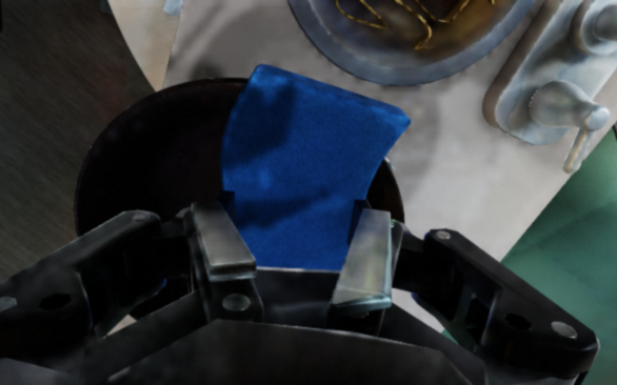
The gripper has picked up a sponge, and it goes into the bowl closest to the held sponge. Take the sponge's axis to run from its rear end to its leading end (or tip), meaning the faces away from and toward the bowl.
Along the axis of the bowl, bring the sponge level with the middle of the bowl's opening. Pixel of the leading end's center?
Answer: (295, 193)
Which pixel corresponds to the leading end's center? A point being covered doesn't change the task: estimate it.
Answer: (295, 199)
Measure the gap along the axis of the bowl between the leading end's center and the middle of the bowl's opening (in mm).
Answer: 6.3 mm
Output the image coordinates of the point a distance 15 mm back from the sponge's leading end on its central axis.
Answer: (295, 215)
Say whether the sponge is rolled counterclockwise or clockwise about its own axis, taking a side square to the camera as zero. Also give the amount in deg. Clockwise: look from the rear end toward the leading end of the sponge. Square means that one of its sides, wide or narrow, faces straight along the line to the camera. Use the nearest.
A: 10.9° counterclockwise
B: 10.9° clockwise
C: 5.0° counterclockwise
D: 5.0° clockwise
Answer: B
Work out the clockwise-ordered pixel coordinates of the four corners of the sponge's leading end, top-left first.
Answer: (236, 58), (405, 96), (336, 295), (212, 278)
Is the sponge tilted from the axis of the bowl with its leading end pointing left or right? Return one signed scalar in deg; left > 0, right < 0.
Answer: 0.0
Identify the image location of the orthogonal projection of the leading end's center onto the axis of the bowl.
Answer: (242, 253)
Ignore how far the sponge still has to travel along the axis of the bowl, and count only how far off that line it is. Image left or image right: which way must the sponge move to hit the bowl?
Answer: Image left
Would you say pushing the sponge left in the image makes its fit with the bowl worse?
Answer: No
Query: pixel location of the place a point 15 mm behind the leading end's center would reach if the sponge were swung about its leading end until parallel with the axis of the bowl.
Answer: (295, 214)
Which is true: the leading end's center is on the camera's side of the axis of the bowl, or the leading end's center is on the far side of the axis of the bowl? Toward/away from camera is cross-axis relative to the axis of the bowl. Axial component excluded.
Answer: camera's side
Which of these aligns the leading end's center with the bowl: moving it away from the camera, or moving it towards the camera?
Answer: away
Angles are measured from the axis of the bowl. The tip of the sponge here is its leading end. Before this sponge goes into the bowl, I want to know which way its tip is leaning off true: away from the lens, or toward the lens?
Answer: Toward the lens
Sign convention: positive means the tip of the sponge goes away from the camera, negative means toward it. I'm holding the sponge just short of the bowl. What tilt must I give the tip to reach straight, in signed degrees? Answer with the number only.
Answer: 2.2
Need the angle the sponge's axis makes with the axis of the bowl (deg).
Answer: 2.2°
